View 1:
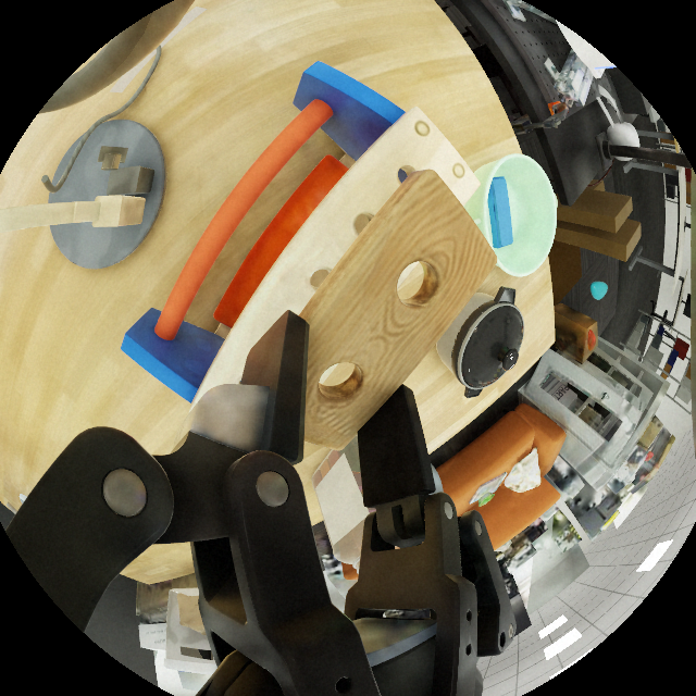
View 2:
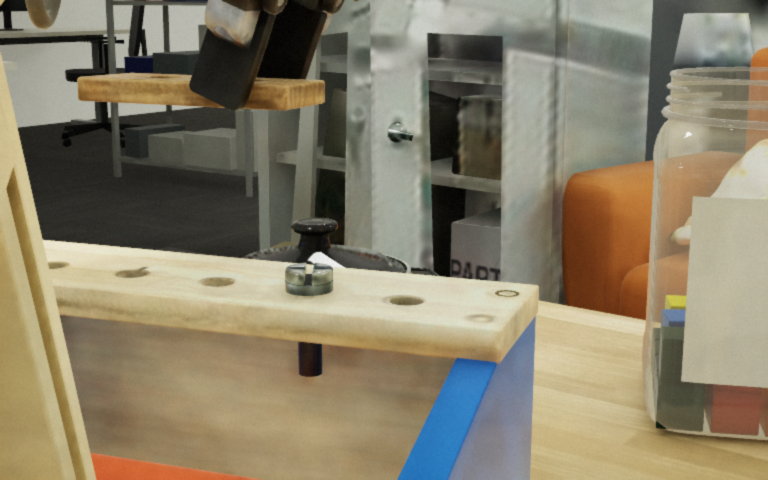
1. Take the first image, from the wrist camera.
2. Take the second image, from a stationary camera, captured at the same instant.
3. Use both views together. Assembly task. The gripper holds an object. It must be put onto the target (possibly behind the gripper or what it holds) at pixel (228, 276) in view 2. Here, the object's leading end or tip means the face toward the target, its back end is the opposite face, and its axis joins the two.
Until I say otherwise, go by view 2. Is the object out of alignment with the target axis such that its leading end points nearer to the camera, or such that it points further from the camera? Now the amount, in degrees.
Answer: Nearer, 1°

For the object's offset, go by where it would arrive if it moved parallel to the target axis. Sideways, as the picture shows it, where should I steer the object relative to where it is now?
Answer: Further right

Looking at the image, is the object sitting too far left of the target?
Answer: Yes

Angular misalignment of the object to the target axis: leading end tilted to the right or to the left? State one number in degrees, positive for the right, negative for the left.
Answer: -1

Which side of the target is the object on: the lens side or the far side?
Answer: the lens side

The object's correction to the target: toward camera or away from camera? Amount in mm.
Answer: Away from camera, 8.8 mm.

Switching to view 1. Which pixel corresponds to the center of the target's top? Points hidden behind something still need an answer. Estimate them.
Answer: [332, 289]

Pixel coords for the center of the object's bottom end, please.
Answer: [369, 321]

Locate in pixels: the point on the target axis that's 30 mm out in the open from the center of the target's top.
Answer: [348, 305]

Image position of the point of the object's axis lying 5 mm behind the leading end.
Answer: [375, 328]

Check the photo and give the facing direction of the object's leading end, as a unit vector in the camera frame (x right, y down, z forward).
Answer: [-0.31, -0.46, 0.83]

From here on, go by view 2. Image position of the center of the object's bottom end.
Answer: [202, 102]

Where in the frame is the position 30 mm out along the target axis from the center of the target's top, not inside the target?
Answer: [226, 206]

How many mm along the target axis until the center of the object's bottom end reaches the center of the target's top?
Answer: 73.6 mm

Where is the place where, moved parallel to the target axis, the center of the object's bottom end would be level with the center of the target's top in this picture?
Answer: [208, 282]

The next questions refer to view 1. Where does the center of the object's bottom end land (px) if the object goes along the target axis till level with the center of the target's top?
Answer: [320, 274]
